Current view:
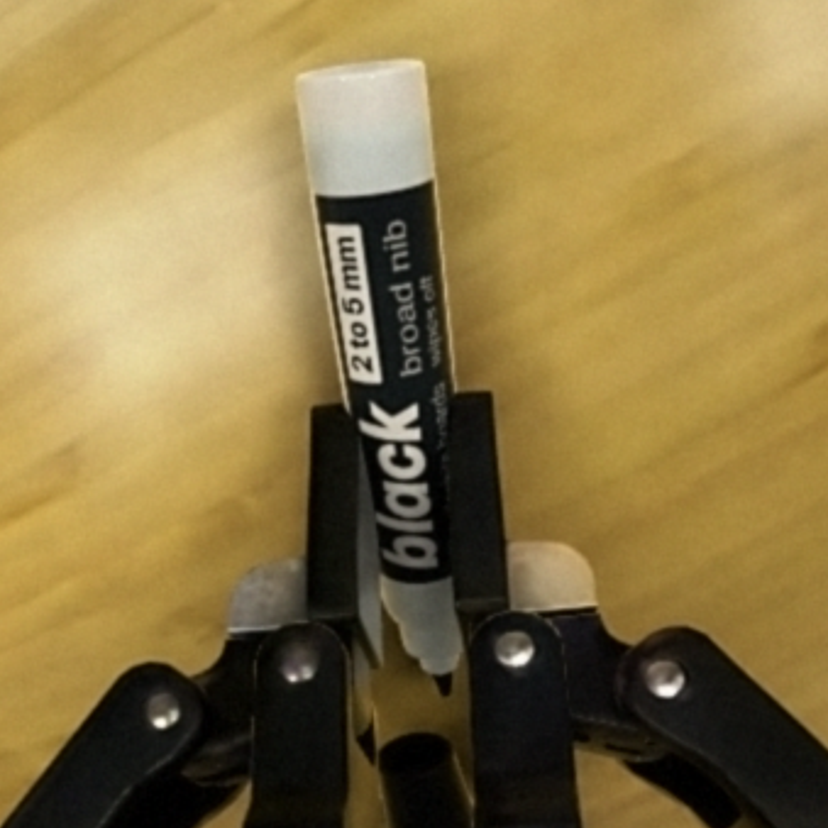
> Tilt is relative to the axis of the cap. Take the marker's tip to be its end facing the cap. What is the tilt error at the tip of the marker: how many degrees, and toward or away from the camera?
10.8° away from the camera
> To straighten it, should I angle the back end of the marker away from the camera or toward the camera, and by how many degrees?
Away from the camera, 10.8 degrees
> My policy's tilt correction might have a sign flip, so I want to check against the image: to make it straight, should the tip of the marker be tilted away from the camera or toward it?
The tip should be tilted toward the camera.
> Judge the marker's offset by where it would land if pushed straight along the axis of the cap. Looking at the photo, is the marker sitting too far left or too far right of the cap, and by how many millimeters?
Too far right, 8 mm
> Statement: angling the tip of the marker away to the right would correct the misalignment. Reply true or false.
true
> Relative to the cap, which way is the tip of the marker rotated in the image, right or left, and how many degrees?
Left, 1.9 degrees
